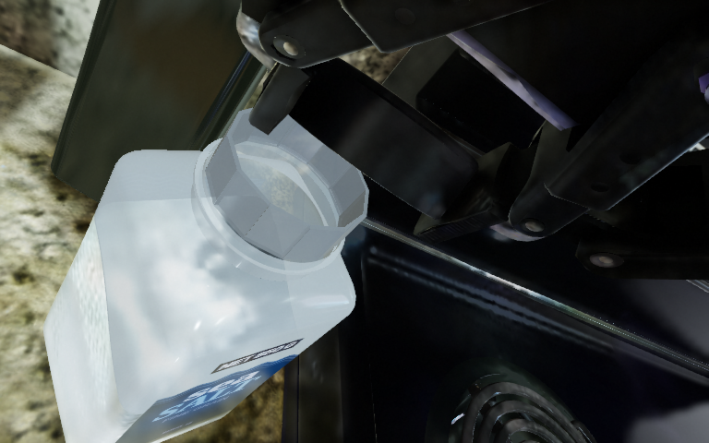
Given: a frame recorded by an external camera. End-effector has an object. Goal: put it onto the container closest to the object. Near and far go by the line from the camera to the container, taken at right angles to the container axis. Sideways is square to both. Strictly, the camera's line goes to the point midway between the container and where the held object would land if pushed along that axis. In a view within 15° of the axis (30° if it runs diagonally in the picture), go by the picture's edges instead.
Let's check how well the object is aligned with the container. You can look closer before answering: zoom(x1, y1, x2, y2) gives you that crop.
zoom(170, 0, 560, 390)
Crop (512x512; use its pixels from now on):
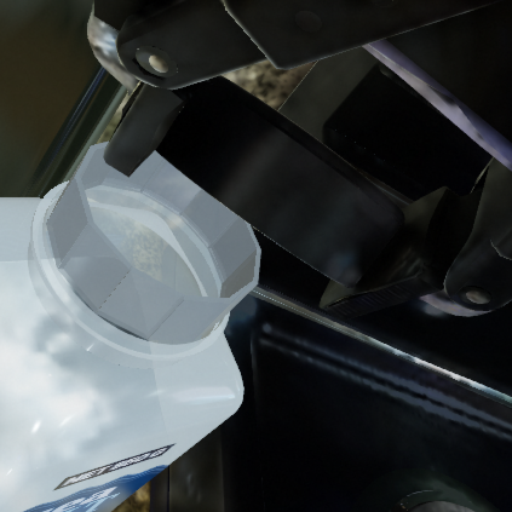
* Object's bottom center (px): (251, 215)
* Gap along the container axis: 13 mm
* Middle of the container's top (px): (176, 215)
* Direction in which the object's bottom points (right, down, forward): [-0.58, 0.80, 0.16]
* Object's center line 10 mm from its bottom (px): (278, 178)
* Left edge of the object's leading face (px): (148, 141)
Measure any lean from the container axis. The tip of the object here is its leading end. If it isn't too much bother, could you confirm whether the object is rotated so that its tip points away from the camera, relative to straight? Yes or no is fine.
No
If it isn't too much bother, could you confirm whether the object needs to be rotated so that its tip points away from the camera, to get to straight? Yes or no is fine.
Yes
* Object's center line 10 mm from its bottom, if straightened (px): (278, 185)
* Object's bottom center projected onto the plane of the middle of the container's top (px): (220, 250)
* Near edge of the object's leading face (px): (245, 222)
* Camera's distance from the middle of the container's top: 14.7 cm
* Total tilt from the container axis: 28 deg
